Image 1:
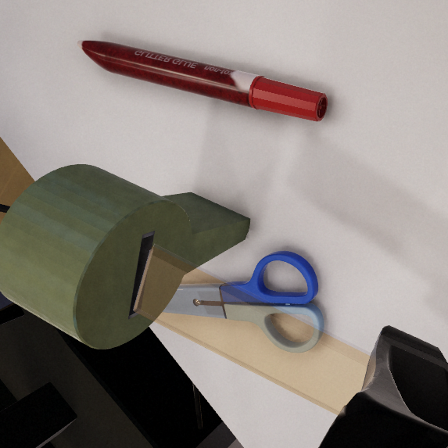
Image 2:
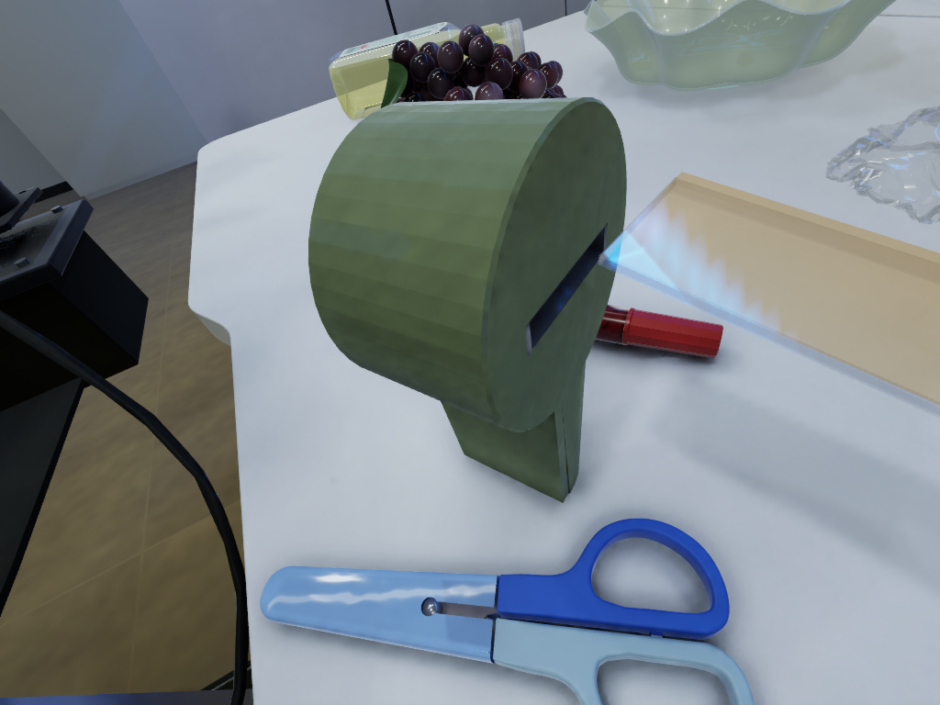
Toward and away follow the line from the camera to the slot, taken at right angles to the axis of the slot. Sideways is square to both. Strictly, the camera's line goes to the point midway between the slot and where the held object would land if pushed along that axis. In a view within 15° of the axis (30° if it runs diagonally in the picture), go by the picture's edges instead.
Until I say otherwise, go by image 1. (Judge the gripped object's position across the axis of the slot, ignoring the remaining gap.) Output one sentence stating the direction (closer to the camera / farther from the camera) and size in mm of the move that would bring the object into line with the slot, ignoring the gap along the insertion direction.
Move it 13.4 mm farther from the camera.
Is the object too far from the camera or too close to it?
Too close to the camera, by 13.4 mm.
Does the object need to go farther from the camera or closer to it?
Farther from the camera, by 13.4 mm.
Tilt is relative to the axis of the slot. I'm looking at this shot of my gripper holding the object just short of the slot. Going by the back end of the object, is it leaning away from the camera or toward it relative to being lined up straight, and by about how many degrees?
Away from the camera, 13°
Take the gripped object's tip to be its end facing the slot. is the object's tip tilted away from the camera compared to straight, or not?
no
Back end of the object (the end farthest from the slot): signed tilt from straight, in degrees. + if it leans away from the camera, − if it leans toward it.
13°
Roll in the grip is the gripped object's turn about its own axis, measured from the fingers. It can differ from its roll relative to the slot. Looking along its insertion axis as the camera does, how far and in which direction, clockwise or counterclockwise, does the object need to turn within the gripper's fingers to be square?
It needs to turn 4° clockwise in the fingers.
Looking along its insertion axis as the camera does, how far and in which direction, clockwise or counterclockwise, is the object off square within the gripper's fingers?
It's 4° counterclockwise off square in the fingers.
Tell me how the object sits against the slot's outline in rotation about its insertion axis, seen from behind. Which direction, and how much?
Counterclockwise, 4 degrees
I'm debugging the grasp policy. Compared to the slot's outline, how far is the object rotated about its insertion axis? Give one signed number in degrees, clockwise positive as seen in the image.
-4°
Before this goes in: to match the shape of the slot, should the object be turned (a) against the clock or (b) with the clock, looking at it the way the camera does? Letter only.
b
